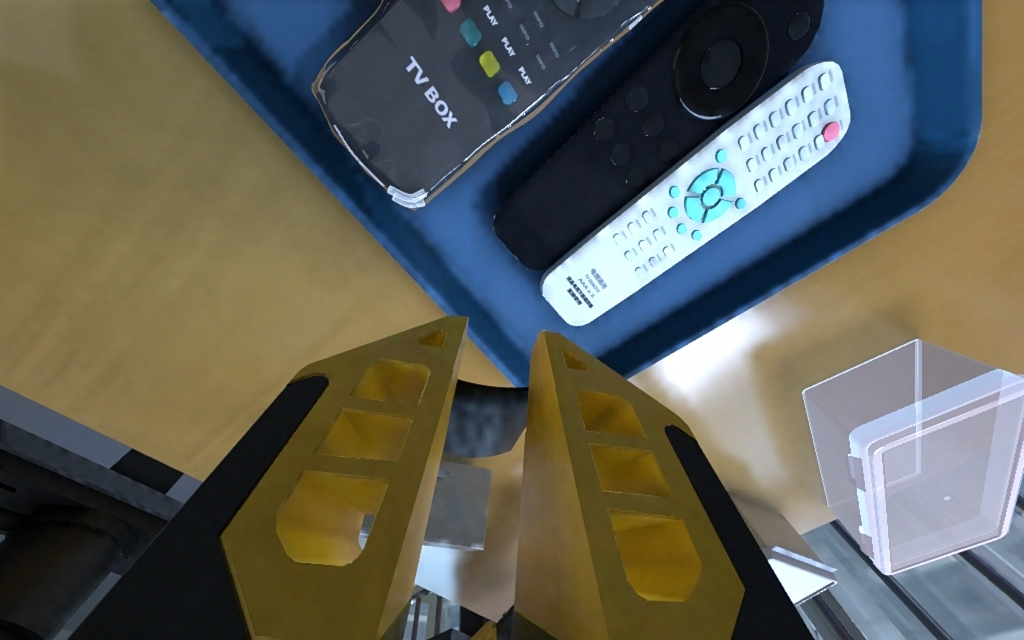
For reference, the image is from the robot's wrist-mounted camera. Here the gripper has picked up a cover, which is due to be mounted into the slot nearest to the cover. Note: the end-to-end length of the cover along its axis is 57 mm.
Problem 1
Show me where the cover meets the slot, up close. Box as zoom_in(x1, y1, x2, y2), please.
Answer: zoom_in(340, 350, 550, 560)
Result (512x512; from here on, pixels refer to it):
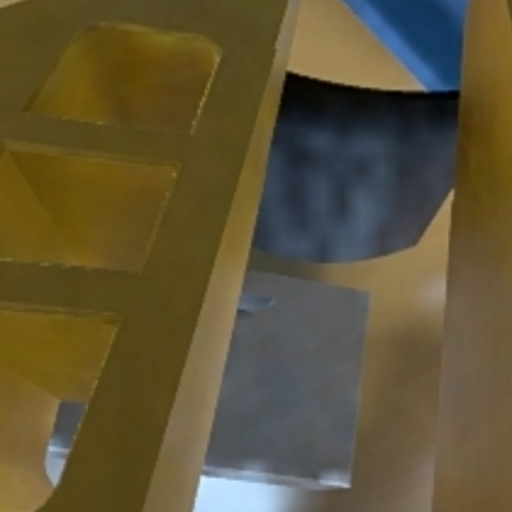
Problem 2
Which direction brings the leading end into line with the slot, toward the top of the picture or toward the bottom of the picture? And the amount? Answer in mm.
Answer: 10.1 mm up
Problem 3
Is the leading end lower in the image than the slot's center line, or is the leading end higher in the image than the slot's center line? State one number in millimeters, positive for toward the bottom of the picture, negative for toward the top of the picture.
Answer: 10.1
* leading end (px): (307, 242)
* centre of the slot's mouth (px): (203, 300)
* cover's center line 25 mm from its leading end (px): (322, 189)
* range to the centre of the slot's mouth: 24.7 cm
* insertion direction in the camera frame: [-0.35, 0.55, 0.76]
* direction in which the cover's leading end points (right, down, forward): [-0.19, 0.60, 0.78]
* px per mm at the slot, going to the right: 3.8
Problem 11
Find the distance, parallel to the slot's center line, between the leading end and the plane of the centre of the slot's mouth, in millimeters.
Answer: Can't tell exactly when looking along the axis: roughly 84 to 110 mm. A look from the side would help.
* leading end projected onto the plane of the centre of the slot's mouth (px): (211, 343)
